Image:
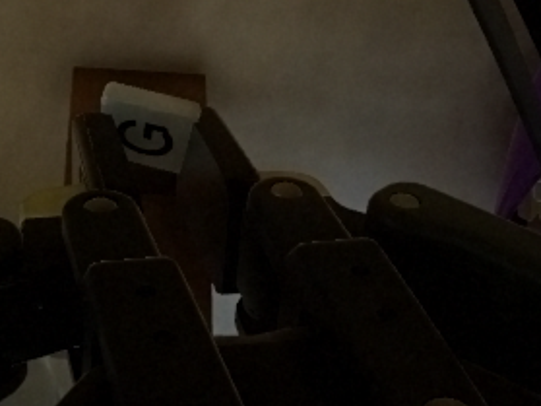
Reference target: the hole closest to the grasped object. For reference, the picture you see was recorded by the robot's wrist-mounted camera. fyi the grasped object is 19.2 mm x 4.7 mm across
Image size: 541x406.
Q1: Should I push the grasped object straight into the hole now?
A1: Not yet. Roll the grasped object 13.7° anticlockwise, as seen from its back end. Then push it straight in.
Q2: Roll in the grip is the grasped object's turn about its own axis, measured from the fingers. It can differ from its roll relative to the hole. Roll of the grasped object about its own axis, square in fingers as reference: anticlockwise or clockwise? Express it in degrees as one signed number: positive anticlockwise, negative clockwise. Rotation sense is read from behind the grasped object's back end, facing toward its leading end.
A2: -23.0
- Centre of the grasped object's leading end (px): (144, 157)
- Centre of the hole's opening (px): (138, 181)
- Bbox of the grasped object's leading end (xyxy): [97, 137, 190, 178]
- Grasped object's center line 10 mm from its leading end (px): (148, 128)
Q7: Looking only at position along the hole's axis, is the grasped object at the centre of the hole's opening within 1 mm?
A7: No
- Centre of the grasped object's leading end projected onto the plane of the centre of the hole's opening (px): (140, 182)
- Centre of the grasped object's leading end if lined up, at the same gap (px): (142, 157)
